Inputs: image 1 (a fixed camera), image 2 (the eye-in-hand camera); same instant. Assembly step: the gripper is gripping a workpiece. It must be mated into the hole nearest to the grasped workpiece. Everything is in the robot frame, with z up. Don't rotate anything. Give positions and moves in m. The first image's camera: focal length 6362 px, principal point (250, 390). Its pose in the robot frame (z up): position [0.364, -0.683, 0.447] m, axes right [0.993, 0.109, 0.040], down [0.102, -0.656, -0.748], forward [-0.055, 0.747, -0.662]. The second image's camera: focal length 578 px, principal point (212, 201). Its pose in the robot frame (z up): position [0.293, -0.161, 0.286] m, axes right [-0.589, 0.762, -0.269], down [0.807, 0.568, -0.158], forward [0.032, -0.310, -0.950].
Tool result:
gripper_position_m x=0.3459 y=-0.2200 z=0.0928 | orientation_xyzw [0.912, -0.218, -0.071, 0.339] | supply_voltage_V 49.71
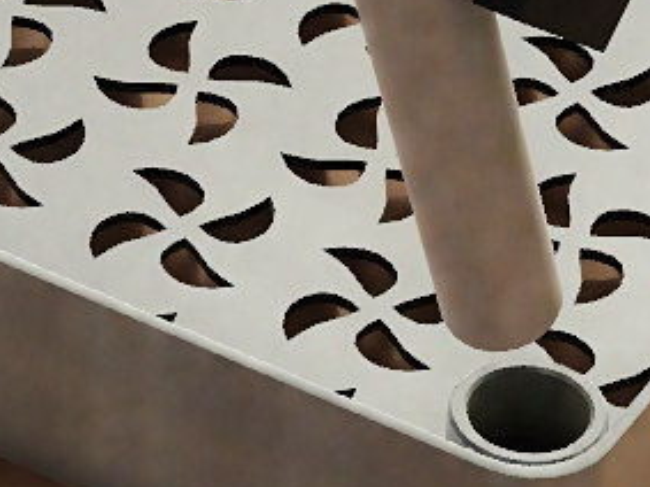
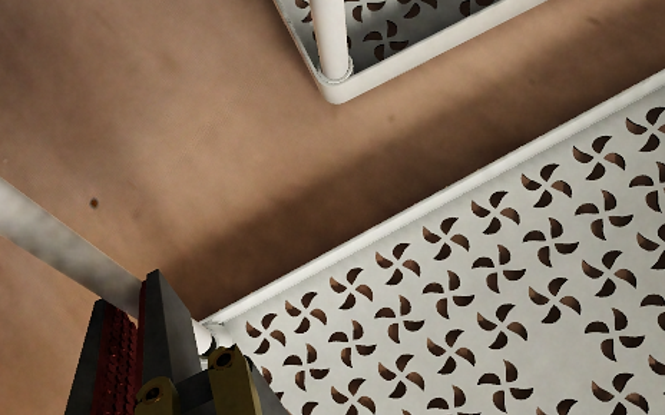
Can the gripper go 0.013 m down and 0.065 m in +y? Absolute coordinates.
x=0.3459 y=-0.1550 z=0.0798

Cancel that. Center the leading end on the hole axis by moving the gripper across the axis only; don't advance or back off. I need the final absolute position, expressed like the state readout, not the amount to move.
x=0.3495 y=-0.2202 z=0.0928
